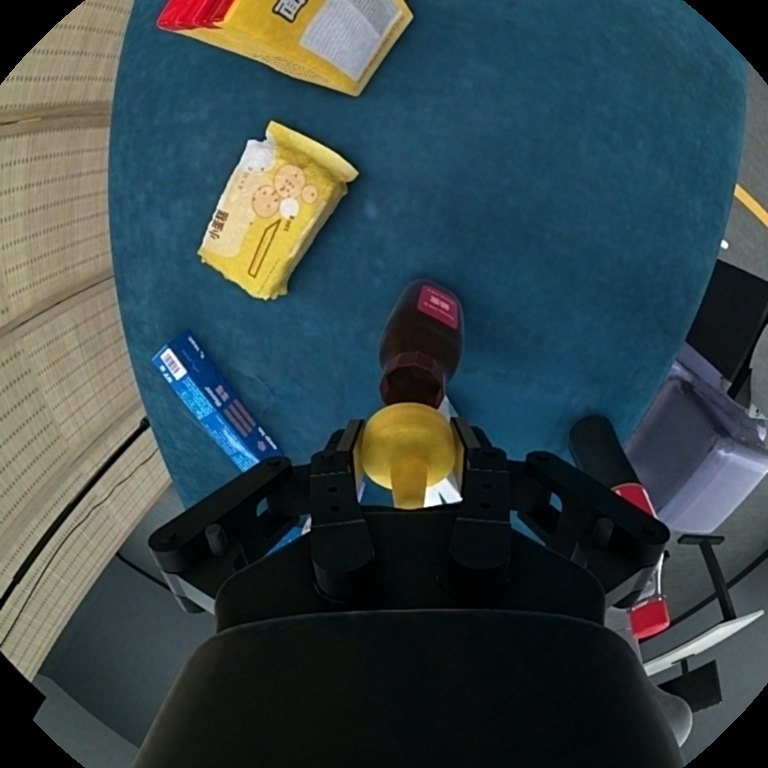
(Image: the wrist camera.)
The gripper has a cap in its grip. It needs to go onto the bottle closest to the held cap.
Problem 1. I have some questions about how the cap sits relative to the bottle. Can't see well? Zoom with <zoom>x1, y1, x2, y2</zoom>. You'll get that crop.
<zoom>340, 290, 590, 540</zoom>
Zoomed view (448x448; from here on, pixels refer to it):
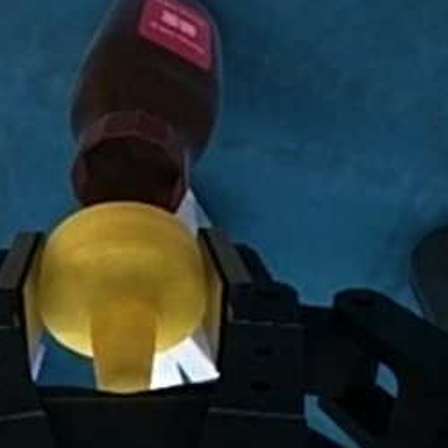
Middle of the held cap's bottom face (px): x=121, y=264
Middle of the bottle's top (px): x=128, y=183
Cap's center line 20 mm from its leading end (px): x=123, y=322
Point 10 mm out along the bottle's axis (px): x=124, y=202
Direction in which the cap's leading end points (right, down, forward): [0.04, -0.55, 0.84]
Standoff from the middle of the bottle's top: 31 mm
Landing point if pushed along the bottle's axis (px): x=135, y=196
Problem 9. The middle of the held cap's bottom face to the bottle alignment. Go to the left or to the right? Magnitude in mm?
Left, 3 mm
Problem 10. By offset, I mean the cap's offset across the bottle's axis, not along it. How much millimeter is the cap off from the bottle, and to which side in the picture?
3 mm to the right
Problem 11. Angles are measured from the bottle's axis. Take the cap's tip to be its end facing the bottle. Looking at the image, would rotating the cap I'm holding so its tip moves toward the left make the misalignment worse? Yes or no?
Yes
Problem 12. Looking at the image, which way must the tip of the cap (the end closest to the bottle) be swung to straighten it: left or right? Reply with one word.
right
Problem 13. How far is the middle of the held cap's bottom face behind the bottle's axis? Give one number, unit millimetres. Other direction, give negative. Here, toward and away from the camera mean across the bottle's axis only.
4
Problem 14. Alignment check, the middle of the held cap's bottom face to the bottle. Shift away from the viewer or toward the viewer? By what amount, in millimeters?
Toward, 4 mm
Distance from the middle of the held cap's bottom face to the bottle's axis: 5 mm
